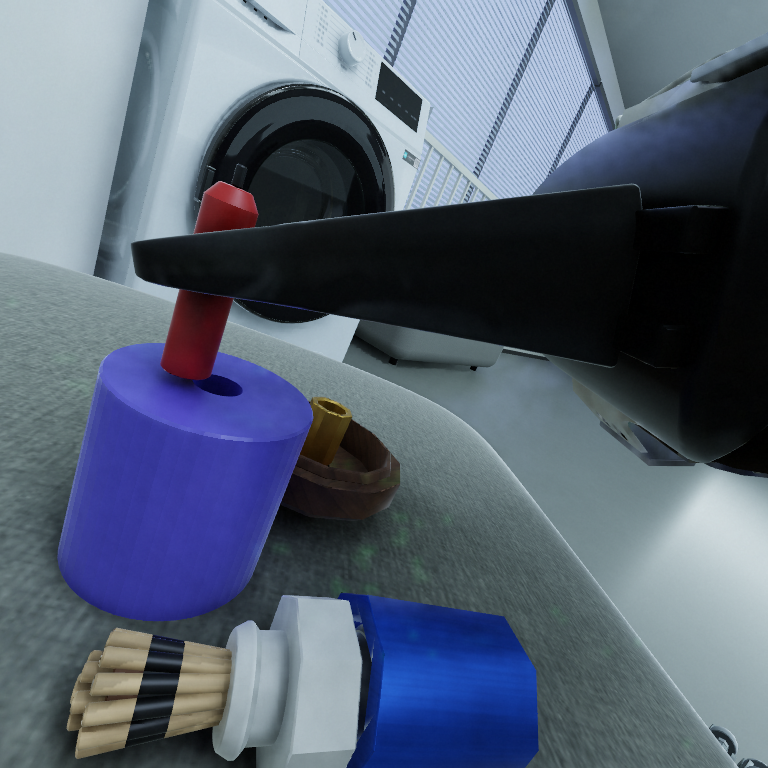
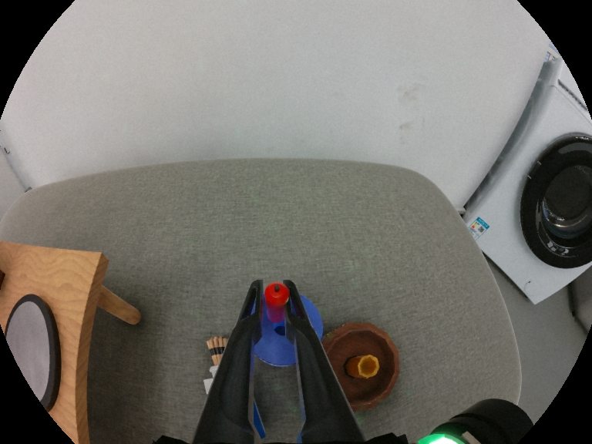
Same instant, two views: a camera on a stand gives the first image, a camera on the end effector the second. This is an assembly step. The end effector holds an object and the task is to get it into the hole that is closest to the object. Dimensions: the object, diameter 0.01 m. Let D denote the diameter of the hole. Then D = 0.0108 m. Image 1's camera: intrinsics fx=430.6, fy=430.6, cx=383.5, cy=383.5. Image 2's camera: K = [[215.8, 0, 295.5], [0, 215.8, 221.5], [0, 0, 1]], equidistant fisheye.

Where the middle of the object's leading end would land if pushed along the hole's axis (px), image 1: x=183, y=379
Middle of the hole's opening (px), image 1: x=218, y=384
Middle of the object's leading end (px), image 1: x=186, y=369
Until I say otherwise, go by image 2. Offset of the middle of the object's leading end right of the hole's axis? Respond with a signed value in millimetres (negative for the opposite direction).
-4.1
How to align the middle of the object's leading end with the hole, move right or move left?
Right
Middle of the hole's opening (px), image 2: x=283, y=326
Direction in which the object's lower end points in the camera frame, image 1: [-0.38, 0.88, 0.28]
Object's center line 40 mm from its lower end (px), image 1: x=239, y=176
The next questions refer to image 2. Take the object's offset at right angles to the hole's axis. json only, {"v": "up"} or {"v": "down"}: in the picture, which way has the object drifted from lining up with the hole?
{"v": "up"}
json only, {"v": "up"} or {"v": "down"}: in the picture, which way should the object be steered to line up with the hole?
{"v": "down"}
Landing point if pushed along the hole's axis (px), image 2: x=276, y=315
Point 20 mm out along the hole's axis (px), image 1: x=244, y=300
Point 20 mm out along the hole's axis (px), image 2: x=285, y=318
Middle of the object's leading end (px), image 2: x=276, y=314
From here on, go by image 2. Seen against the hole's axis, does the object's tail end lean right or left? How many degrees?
Left, 1 degree
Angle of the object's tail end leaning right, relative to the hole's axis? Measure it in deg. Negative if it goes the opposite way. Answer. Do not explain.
-1
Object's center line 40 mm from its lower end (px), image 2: x=276, y=288
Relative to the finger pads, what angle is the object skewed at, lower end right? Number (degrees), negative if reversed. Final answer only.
-1
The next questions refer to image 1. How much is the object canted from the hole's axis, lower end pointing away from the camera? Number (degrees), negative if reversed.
1
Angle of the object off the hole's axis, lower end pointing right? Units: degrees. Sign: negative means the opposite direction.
1
